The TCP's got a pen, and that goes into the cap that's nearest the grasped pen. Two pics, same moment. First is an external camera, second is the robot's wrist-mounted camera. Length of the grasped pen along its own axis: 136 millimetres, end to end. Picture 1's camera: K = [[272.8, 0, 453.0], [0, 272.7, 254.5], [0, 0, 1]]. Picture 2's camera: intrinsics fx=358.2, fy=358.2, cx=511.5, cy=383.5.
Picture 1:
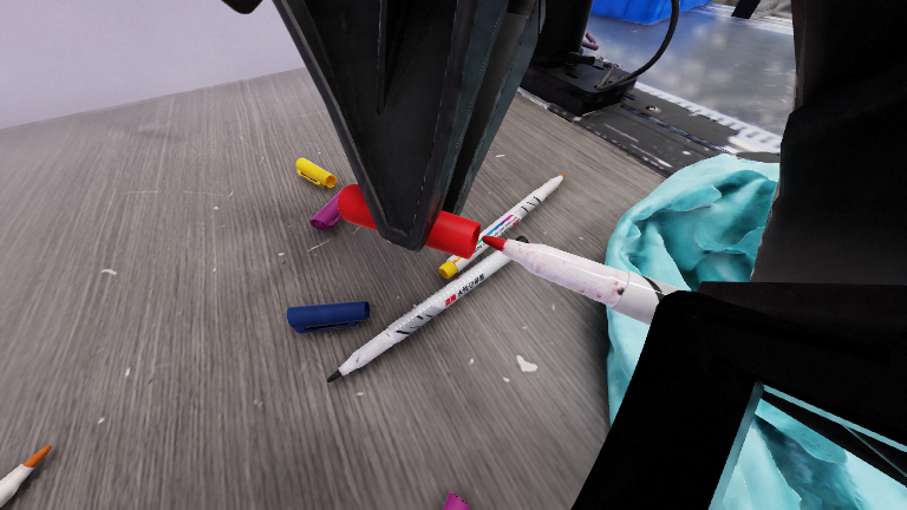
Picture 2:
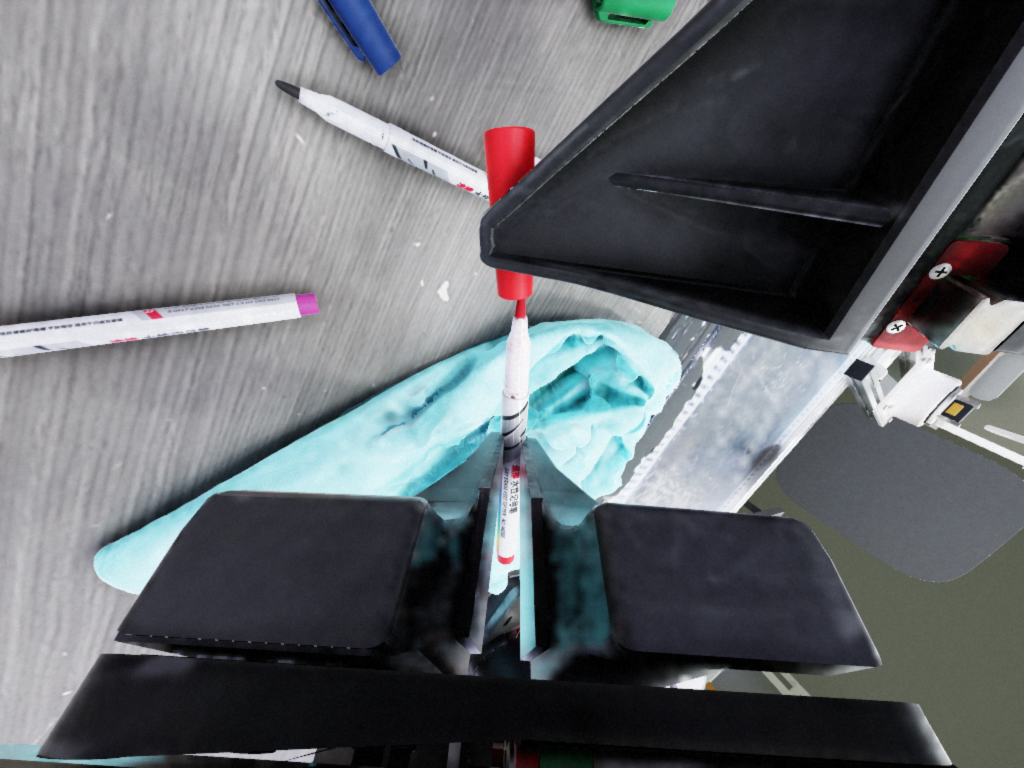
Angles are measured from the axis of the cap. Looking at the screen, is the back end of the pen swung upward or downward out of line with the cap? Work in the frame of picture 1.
downward

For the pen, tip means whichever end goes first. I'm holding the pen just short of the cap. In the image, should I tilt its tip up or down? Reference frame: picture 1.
Down
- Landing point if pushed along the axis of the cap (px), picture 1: [477, 236]
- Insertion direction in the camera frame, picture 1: [-0.92, -0.31, 0.24]
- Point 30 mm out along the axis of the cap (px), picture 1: [586, 277]
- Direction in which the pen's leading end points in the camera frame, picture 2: [0.05, -0.85, -0.52]
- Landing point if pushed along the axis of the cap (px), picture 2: [521, 290]
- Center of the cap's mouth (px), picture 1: [474, 241]

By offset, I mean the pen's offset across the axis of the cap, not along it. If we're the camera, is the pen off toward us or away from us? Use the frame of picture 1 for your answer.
away from us

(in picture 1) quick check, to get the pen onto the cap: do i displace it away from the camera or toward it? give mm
toward the camera, 1.9 mm

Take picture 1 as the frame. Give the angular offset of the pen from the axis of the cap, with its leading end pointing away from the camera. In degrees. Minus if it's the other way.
8

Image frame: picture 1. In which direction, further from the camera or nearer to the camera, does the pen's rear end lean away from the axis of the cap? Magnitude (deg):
Nearer, 8°
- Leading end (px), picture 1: [482, 237]

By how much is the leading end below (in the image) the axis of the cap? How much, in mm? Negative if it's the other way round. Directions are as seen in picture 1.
-1.7
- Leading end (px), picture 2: [521, 294]
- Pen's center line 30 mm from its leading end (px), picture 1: [592, 279]
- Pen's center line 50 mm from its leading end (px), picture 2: [513, 422]
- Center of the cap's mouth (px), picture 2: [515, 293]
